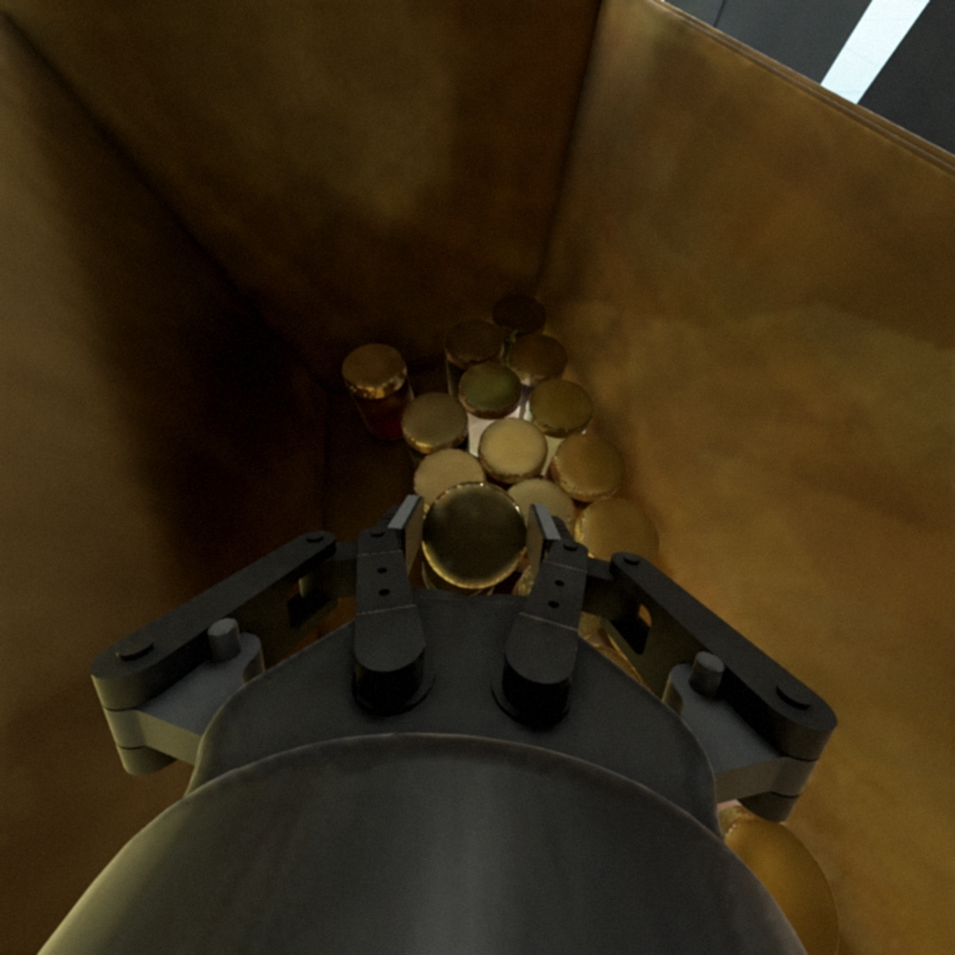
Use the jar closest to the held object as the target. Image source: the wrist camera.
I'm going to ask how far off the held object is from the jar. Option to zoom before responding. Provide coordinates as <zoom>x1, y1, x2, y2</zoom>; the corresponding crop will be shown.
<zoom>400, 450, 560, 610</zoom>
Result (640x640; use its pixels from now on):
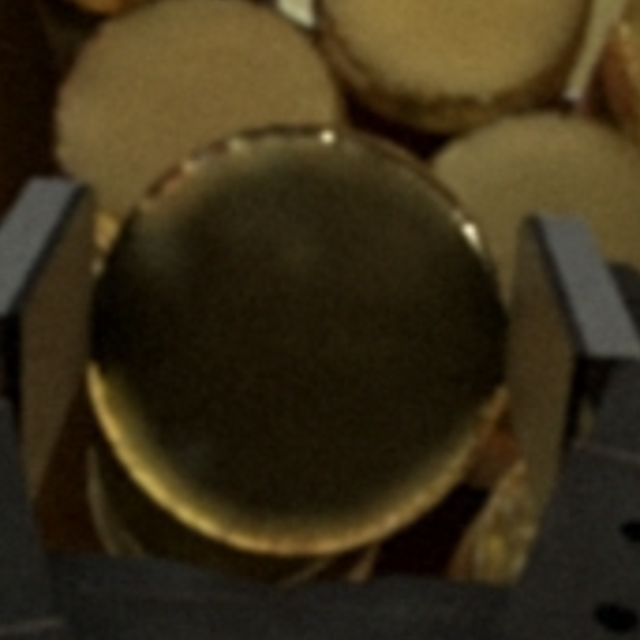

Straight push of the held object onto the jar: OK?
No. Swing the held object's upper end 23.8° toward the top of the picture, pivoting on its leading end. Shift the held object 9.6 mm to the left and 3.0 mm toward the bottom of the picture. Then push it straight on.
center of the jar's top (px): [236, 432]
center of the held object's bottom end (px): [298, 329]
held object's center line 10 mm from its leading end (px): [297, 340]
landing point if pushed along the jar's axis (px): [299, 412]
